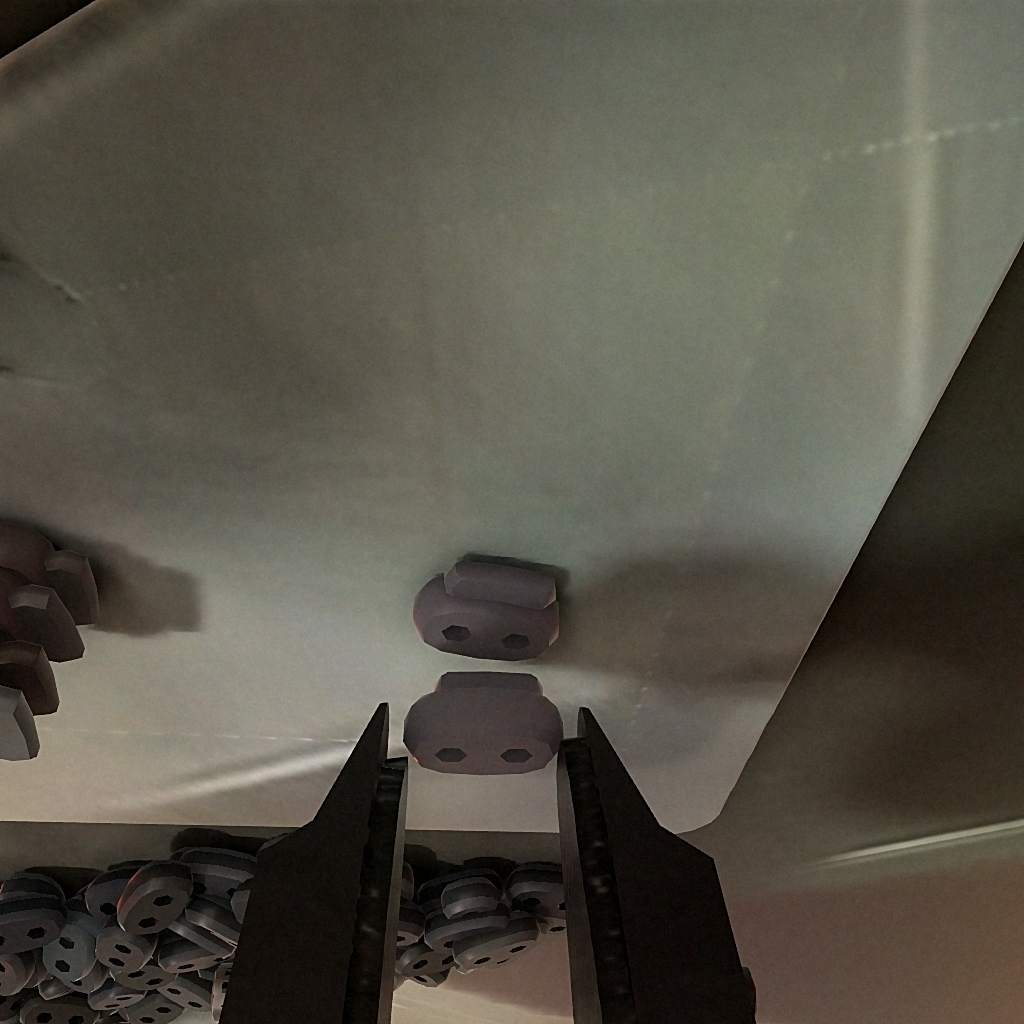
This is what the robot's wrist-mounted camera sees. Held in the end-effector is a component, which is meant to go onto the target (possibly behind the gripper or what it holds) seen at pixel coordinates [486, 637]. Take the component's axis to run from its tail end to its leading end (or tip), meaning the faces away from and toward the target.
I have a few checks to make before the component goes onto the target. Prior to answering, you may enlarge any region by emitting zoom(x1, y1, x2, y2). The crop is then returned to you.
zoom(380, 580, 600, 800)
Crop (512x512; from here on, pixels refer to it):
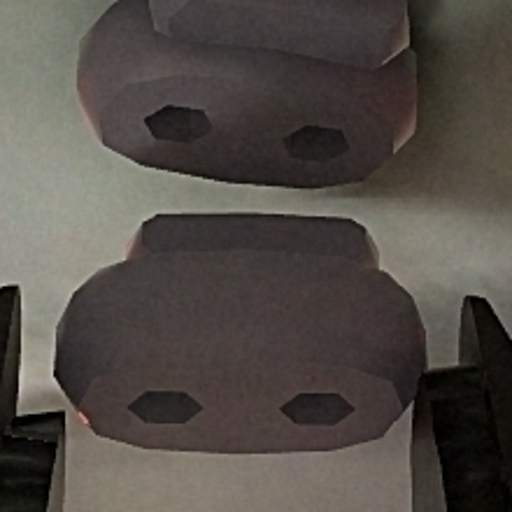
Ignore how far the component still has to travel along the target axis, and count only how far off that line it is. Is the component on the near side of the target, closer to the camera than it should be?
No
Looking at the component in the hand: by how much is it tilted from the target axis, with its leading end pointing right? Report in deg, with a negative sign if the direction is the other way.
-1
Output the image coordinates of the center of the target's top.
(247, 133)
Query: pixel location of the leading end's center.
(241, 300)
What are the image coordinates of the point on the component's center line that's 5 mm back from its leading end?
(241, 374)
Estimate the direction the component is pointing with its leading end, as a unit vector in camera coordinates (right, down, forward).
[-0.01, -0.76, 0.65]
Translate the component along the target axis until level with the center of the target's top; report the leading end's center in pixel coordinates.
(244, 150)
